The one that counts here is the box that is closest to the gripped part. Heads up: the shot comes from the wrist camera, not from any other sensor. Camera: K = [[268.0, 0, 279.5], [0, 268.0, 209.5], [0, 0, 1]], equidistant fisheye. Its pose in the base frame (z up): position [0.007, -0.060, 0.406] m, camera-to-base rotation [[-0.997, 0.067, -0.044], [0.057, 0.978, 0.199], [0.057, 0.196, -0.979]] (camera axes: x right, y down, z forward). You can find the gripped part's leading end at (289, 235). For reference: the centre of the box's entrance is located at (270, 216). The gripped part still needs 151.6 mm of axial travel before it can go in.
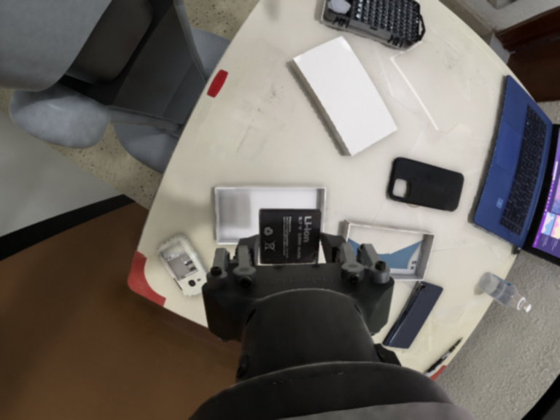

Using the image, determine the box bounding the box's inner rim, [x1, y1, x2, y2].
[215, 188, 325, 243]
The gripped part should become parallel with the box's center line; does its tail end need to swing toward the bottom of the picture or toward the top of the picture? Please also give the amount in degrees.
Unclear from this view: somewhere between 24.0° up and 5.0° down. A closer look or another angle would help.
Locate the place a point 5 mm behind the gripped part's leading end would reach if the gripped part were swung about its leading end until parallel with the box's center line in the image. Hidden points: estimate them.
(289, 237)
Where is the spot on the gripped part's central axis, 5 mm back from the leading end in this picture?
(289, 238)
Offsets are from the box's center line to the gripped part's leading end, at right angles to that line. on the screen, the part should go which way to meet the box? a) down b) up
a
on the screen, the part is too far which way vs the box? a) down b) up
b
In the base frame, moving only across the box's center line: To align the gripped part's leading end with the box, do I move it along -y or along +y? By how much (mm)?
15.1 mm +y
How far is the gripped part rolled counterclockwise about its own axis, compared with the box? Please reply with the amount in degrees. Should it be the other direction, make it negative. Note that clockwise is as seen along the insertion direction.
-0.3
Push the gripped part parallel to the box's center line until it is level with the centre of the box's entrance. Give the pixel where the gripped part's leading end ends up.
(279, 205)
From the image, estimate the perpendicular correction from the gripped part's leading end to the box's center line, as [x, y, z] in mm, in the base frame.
[14.5, 15.1, 0.0]
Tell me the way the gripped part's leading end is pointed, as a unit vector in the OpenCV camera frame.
[-0.01, -0.30, 0.95]
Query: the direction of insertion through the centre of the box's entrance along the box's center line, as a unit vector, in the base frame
[0.00, 0.00, -1.00]
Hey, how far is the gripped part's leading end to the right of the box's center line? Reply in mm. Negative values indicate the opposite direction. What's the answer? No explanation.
+13.6
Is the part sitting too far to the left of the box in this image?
No
